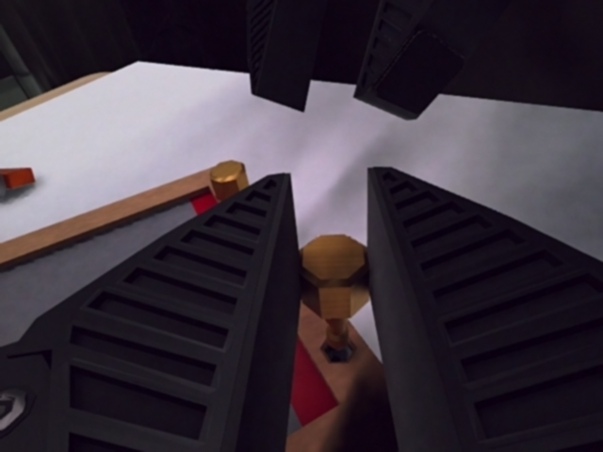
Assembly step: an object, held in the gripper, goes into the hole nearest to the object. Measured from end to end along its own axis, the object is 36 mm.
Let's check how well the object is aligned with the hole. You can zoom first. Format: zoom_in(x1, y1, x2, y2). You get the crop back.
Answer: zoom_in(260, 260, 390, 390)
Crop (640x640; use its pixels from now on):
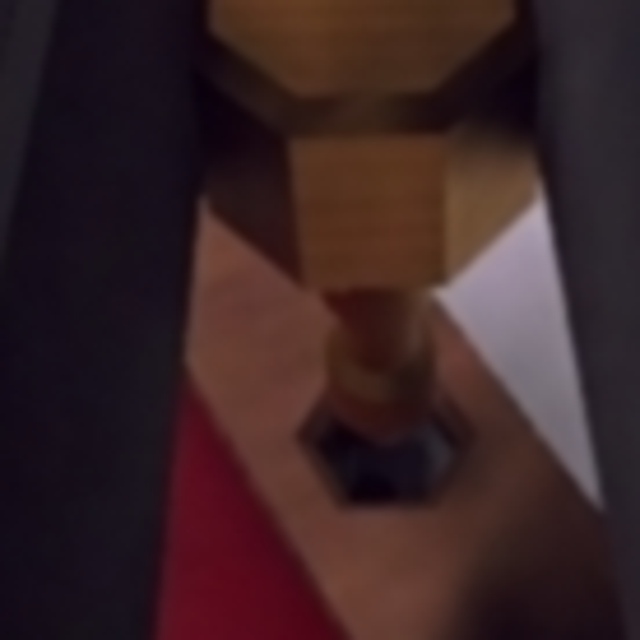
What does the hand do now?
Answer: It's lined up and straight, so push it straight in.
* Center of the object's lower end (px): (385,425)
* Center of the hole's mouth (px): (385,435)
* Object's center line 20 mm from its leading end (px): (372,211)
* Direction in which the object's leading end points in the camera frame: [0.10, 0.74, 0.67]
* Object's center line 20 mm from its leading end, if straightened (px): (364,209)
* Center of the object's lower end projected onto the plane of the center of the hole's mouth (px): (385,434)
